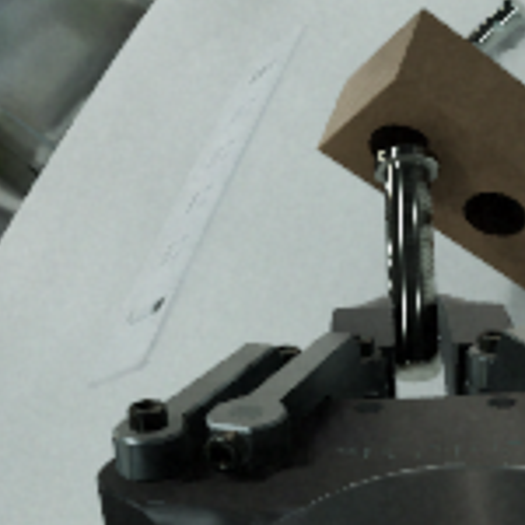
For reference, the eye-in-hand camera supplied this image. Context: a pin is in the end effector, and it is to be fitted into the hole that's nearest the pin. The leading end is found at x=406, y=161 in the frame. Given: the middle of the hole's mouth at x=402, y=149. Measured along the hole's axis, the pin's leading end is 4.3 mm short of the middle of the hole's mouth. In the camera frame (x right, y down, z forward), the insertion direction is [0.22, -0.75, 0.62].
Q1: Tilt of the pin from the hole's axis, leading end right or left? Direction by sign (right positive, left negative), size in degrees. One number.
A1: -18

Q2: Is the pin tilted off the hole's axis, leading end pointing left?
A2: yes

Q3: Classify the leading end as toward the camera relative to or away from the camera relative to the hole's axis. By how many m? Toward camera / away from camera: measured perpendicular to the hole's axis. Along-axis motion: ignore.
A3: 0.0010 m toward

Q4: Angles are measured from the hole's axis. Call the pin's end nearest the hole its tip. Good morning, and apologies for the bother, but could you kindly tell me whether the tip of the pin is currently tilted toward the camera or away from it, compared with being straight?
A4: Toward

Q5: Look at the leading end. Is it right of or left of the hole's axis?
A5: right

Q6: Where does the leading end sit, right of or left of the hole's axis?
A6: right

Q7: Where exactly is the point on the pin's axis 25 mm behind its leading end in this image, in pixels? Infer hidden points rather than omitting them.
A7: x=410, y=247

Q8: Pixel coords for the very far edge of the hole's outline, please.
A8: x=394, y=170

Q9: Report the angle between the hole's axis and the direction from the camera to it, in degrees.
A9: 48

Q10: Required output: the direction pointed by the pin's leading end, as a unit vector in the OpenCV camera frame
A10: [-0.05, -0.89, 0.46]

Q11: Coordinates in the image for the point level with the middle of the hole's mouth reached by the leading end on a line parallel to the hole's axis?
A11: x=410, y=149

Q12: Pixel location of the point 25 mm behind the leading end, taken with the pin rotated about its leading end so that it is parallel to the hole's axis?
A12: x=381, y=234
